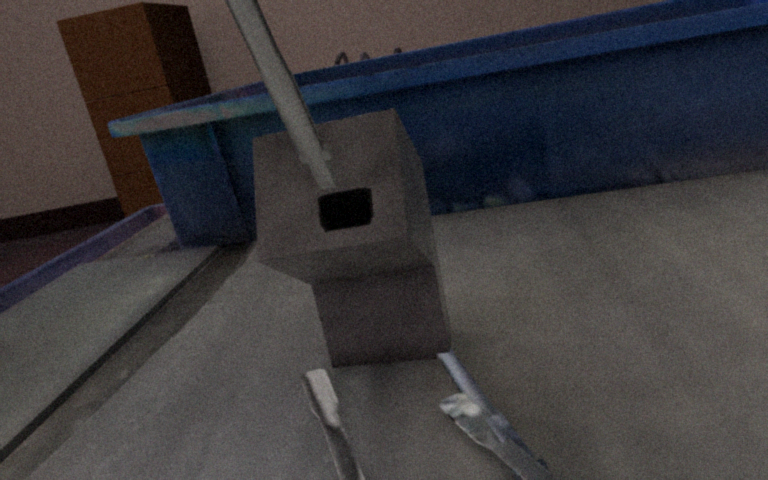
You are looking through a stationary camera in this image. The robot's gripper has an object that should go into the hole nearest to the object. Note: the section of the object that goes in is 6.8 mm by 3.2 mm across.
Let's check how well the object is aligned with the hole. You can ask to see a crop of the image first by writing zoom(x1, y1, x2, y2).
zoom(230, 100, 410, 280)
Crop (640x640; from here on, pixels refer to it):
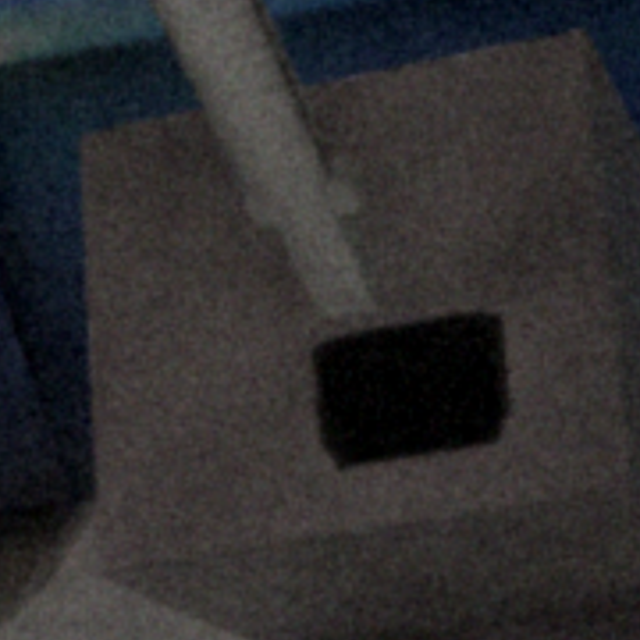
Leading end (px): (350, 299)
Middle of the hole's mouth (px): (411, 389)
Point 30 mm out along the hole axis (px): (236, 231)
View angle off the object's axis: 47°
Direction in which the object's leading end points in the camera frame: [0.24, 0.60, 0.77]
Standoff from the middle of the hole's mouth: 2.9 mm
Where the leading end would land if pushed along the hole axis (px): (364, 313)
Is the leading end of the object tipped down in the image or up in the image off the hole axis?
Down
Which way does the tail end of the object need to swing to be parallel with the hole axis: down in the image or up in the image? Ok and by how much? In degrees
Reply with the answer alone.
Down, 24°
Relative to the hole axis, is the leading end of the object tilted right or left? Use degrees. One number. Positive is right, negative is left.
1
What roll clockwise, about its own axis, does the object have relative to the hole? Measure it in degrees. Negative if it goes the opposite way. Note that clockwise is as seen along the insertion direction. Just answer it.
2
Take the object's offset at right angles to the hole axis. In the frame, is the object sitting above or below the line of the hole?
Above
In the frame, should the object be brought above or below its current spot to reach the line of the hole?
Below
